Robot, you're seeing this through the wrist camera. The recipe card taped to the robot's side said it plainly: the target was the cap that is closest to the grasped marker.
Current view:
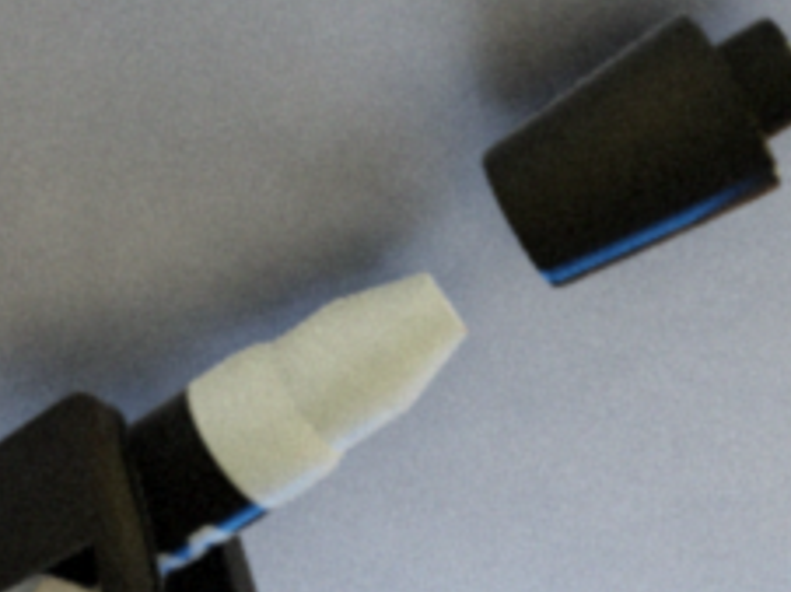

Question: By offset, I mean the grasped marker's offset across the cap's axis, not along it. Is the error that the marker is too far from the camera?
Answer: Yes
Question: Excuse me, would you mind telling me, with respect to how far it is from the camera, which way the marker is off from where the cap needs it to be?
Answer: Too far from the camera
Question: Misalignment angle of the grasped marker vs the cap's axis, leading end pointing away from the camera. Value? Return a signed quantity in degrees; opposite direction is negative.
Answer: 12
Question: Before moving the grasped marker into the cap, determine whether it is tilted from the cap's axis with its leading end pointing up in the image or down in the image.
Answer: Up
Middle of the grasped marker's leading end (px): (446, 302)
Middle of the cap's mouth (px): (523, 218)
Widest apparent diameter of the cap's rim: 150 px
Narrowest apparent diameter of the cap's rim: 23 px
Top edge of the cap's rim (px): (487, 152)
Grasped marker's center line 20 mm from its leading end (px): (296, 404)
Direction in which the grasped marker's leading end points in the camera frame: [0.81, -0.57, -0.13]
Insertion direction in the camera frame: [0.80, -0.48, -0.35]
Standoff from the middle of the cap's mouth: 13.2 mm
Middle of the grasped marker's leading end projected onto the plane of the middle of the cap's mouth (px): (552, 245)
